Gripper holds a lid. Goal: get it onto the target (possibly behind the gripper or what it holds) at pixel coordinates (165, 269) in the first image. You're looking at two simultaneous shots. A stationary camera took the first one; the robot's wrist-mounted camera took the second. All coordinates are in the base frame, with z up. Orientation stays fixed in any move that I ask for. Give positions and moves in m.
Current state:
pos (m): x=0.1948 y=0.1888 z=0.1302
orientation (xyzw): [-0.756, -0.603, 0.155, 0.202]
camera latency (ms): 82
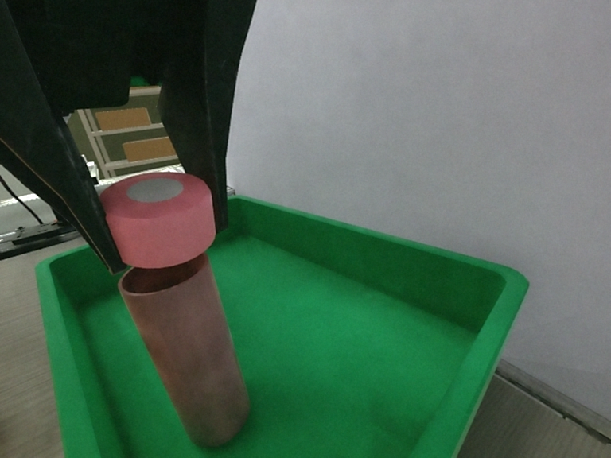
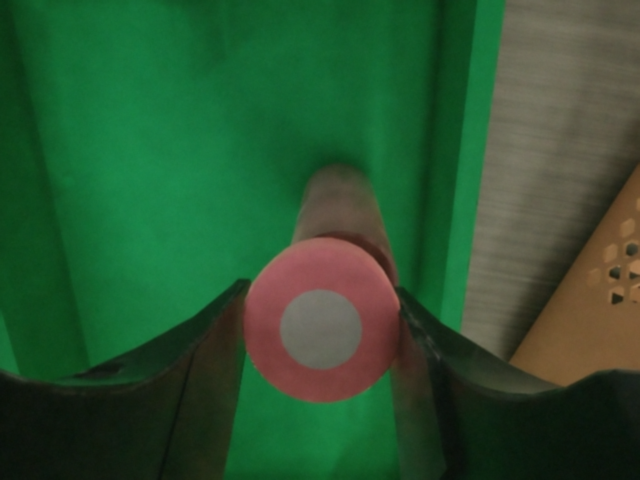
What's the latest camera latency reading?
82 ms
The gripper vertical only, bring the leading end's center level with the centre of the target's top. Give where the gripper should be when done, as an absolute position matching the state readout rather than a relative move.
x=0.1948 y=0.1888 z=0.1142
